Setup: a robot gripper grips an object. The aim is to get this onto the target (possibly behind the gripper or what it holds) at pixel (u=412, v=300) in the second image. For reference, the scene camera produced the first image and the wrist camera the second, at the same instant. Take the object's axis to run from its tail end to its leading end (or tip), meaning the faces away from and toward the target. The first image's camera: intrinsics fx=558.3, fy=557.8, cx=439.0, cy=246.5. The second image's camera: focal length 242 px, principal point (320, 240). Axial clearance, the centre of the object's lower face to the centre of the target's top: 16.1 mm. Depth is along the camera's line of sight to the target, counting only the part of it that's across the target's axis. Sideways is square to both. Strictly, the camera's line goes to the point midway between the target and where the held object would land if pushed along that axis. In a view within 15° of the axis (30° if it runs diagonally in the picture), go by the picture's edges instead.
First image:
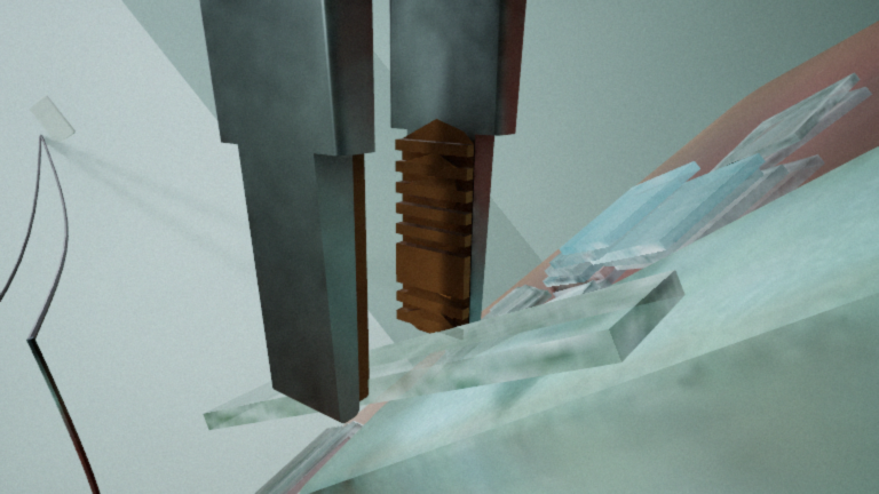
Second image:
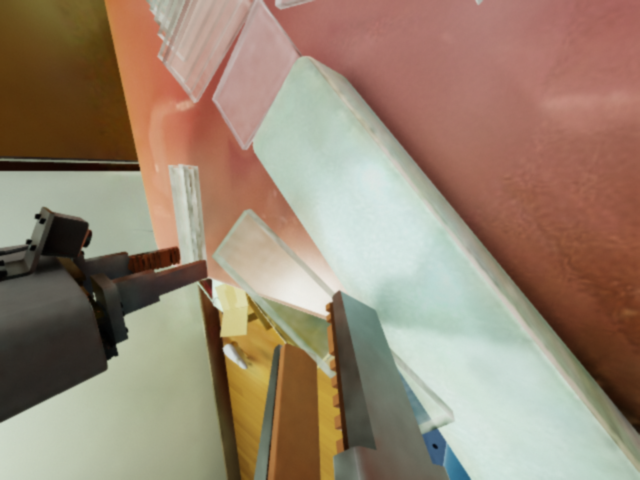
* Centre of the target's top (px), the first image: (547, 349)
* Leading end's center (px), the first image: (396, 377)
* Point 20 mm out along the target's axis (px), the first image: (484, 271)
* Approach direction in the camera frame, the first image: [0.62, 0.78, -0.01]
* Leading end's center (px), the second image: (325, 325)
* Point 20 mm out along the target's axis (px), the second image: (390, 330)
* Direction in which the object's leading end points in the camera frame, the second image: [0.32, -0.27, 0.91]
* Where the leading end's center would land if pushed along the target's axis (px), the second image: (347, 306)
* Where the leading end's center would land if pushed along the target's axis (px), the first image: (452, 447)
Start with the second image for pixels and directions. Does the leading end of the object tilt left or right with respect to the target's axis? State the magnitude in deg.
15.0° left
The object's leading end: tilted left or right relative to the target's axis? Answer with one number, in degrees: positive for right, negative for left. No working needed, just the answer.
-15.0
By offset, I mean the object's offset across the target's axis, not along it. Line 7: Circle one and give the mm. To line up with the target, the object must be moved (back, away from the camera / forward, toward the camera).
Forward, toward the camera, 23.0 mm
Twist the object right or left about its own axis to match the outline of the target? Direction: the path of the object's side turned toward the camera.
Right
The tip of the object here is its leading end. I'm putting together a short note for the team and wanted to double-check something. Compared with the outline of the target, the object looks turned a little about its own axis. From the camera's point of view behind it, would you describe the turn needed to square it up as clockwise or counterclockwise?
Clockwise
